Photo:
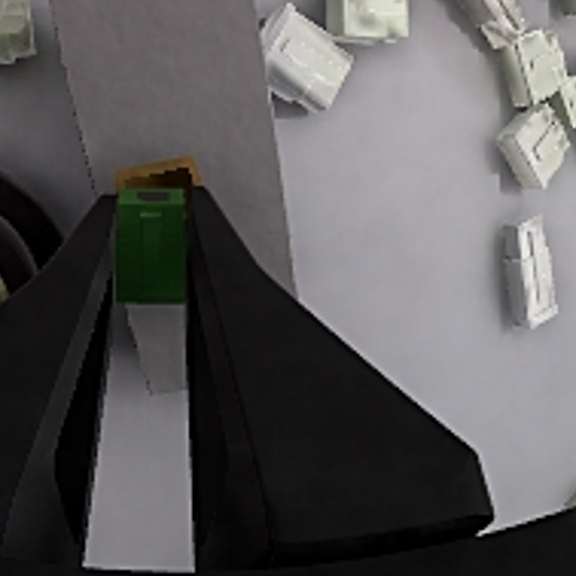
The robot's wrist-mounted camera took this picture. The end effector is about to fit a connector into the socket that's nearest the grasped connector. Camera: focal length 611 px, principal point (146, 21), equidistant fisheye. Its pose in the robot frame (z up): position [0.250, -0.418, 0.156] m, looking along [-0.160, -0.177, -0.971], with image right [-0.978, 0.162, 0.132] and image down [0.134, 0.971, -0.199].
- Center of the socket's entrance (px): (166, 222)
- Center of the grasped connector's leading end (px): (151, 234)
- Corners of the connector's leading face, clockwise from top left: (115, 186), (188, 186), (185, 279), (116, 278)
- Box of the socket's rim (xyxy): [123, 167, 212, 273]
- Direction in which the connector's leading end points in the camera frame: [0.03, -0.14, 0.99]
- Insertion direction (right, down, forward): [-0.03, -0.16, 0.99]
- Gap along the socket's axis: 0.11 cm
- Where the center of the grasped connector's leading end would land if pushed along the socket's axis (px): (151, 231)

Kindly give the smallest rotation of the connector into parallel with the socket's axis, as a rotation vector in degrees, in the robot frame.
[-1, -3, 1]

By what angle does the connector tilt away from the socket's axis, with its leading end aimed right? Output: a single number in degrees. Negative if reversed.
3

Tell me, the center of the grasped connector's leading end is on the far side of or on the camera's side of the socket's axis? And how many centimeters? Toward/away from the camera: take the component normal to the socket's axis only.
Far side, 0.18 cm

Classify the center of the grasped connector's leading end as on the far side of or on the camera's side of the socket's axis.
Far side

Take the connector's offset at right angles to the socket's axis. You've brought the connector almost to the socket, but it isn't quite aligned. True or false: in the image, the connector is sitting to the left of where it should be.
True

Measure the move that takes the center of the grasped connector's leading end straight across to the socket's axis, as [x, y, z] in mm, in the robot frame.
[-3.1, -1.5, 1.0]

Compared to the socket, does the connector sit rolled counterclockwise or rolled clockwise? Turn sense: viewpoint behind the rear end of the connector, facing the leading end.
Clockwise
